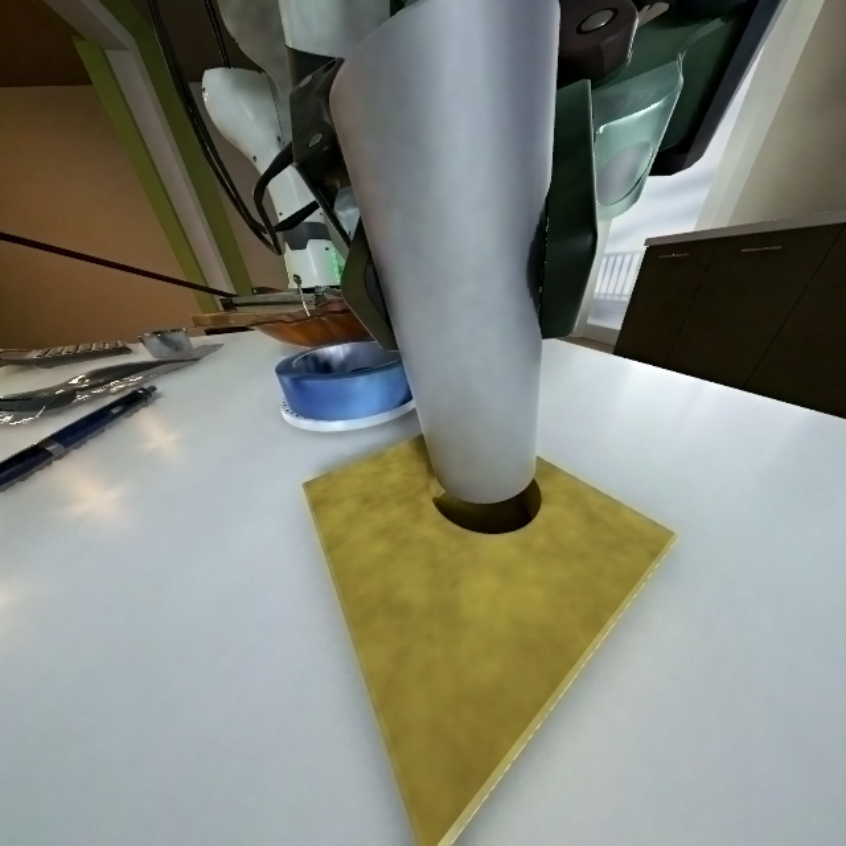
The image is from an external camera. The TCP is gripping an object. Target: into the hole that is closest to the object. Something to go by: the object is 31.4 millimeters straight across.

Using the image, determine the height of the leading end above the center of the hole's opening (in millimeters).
6 mm
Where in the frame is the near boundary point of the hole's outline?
(480, 533)
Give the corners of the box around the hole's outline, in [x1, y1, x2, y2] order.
[429, 453, 541, 533]
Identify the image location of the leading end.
(482, 461)
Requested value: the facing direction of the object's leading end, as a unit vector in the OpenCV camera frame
[0.22, 0.79, 0.57]
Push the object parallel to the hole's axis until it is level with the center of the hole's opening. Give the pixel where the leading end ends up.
(481, 474)
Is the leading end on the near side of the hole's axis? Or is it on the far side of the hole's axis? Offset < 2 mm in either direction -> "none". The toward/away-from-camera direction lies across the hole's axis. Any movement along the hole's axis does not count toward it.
far side
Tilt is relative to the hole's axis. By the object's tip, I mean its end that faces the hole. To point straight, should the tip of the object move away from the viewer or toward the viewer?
toward
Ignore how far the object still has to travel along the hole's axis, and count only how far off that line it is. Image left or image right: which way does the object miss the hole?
Image left
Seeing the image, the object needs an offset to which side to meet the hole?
The right
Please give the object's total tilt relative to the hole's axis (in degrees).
10 deg
